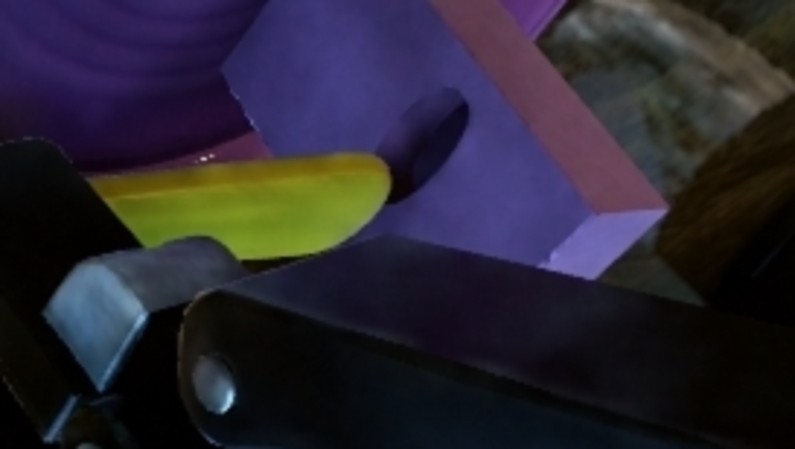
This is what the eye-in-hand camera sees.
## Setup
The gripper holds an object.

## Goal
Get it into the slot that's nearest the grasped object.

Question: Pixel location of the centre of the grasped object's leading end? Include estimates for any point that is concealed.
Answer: [375, 200]
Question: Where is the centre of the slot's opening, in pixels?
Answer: [416, 146]
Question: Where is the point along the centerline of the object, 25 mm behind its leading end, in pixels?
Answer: [266, 208]
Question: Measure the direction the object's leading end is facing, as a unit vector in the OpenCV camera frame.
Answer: [0.68, 0.02, 0.73]
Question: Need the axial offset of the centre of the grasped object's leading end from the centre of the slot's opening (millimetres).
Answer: 9.7
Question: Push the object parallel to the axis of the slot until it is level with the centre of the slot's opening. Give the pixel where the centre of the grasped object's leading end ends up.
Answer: [409, 199]
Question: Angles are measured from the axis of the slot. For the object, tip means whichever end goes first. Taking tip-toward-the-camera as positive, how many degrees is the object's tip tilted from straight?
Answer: 4.2 degrees
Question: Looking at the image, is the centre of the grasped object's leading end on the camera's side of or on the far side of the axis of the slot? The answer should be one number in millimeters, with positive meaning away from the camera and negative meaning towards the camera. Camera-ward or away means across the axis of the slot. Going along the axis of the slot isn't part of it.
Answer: 1.7
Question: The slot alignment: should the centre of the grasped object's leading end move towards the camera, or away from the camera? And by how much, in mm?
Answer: 1.7 mm towards
